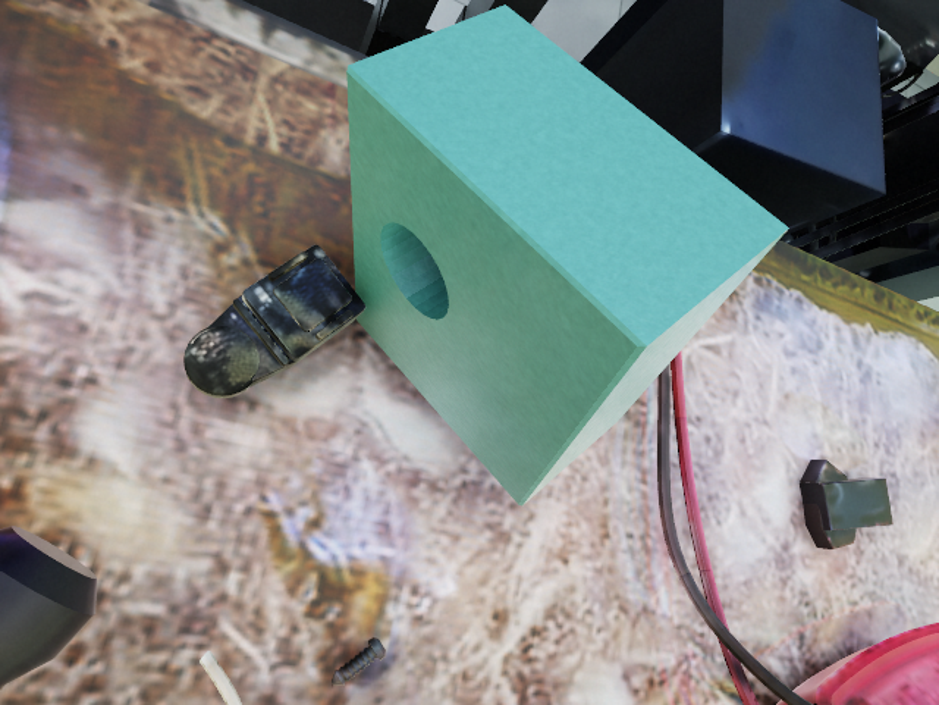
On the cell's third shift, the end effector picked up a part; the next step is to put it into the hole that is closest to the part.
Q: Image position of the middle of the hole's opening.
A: [413, 272]
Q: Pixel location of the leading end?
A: [55, 552]
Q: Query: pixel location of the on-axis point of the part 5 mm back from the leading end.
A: [26, 585]
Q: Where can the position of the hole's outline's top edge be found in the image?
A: [384, 225]
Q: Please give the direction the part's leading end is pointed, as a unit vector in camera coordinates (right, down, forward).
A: [0.49, -0.74, 0.45]
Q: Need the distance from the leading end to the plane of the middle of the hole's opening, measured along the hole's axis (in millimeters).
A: 71.1 mm
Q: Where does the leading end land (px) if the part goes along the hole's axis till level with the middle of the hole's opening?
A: [439, 307]
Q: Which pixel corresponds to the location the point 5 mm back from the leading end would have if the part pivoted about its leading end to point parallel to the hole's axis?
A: [18, 576]
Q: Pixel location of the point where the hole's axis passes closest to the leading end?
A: [23, 503]
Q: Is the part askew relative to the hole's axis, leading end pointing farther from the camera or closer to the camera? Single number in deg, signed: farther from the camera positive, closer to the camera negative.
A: 7
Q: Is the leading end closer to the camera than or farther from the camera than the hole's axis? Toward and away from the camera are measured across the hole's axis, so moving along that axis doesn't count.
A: Closer
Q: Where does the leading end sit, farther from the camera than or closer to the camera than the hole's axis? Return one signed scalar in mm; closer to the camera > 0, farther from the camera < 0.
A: 2.0
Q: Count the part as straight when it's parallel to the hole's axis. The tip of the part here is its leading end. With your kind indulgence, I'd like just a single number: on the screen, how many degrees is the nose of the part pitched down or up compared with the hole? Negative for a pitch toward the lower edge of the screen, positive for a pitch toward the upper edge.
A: +18°
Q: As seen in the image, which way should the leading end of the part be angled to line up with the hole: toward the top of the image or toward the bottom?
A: bottom
